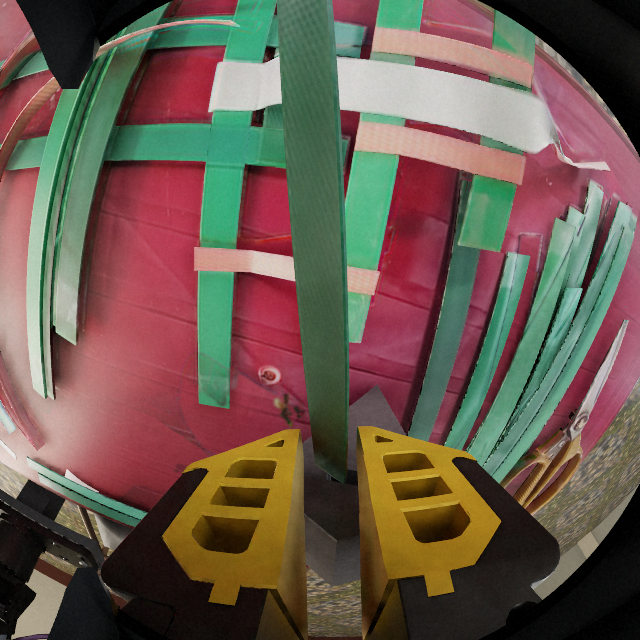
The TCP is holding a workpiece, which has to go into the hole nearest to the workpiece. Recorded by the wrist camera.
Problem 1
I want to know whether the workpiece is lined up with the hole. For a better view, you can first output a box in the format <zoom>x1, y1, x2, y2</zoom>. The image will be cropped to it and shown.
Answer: <zoom>230, 360, 430, 560</zoom>
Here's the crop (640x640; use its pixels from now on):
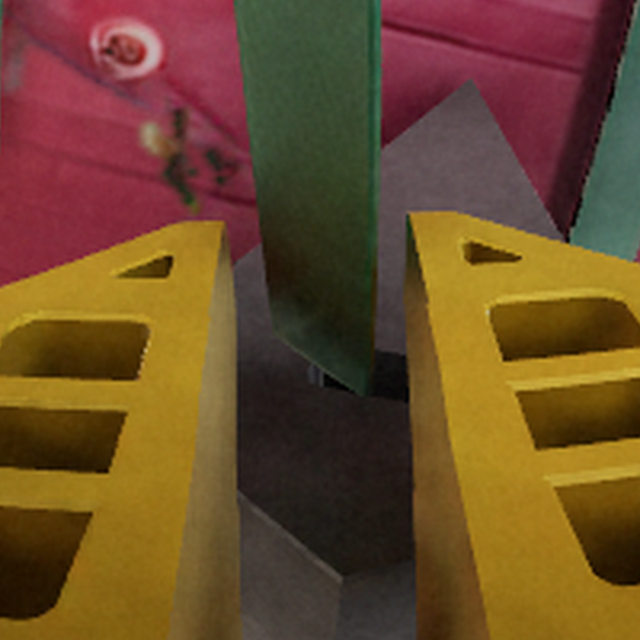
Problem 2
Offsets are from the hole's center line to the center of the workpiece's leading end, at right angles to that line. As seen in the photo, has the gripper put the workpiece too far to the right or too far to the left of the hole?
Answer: It has put it too far to the left.
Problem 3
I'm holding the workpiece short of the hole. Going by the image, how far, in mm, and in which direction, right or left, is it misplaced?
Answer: 8 mm, left
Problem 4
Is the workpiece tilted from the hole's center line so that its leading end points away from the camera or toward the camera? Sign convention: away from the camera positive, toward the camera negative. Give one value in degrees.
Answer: 5
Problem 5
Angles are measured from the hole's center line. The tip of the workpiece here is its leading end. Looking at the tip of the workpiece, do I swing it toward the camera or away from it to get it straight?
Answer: Toward
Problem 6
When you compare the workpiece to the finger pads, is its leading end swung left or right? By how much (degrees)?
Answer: Right, 2°
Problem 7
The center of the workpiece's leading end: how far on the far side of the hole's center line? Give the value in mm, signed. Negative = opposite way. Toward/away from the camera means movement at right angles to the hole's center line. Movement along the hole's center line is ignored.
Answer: -5
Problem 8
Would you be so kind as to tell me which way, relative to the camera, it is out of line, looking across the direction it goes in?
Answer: Toward the camera
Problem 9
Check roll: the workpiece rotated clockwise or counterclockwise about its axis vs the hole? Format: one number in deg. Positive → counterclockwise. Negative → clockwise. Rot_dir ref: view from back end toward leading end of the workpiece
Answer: -31
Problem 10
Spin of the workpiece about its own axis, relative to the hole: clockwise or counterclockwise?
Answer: Clockwise
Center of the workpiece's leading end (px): (321, 364)
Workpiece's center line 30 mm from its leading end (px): (302, 163)
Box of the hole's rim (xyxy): [308, 340, 488, 411]
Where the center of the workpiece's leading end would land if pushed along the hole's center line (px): (319, 403)
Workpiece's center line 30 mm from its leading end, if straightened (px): (330, 143)
